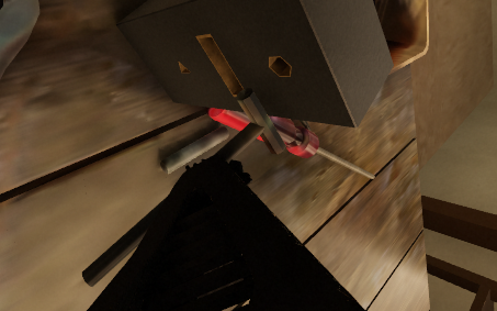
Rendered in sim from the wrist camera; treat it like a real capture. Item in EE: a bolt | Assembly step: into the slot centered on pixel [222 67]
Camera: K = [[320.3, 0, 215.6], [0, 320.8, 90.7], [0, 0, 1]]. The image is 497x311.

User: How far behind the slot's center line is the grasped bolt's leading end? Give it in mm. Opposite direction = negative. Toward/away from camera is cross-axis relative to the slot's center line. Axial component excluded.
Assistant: -11.0
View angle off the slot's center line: 60°

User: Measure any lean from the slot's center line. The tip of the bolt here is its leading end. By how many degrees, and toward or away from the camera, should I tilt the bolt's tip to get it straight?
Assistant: 14 degrees, away from the camera.

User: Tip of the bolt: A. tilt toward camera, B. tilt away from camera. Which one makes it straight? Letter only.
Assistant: B

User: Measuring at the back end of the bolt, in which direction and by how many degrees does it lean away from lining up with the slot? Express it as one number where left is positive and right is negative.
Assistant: +8°

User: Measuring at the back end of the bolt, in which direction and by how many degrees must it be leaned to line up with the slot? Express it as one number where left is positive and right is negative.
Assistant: -8°
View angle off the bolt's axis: 74°
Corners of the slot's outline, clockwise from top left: [197, 38], [211, 36], [247, 95], [232, 94]
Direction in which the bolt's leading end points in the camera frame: [0.75, -0.63, 0.20]
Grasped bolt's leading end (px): [268, 116]
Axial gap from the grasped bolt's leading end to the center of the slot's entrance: 9.4 mm
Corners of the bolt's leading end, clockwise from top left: [247, 86], [255, 89], [288, 144], [280, 139]

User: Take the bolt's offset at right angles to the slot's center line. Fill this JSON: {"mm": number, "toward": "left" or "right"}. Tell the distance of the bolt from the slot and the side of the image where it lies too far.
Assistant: {"mm": 25.9, "toward": "right"}

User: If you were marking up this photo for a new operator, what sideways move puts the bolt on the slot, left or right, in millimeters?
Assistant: Left, 25.9 mm
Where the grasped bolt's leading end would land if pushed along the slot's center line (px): [281, 99]
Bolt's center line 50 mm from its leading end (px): [162, 212]

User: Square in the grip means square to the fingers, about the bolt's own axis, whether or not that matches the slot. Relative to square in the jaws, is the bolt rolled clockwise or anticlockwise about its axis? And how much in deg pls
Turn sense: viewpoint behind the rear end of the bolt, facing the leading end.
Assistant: 0°
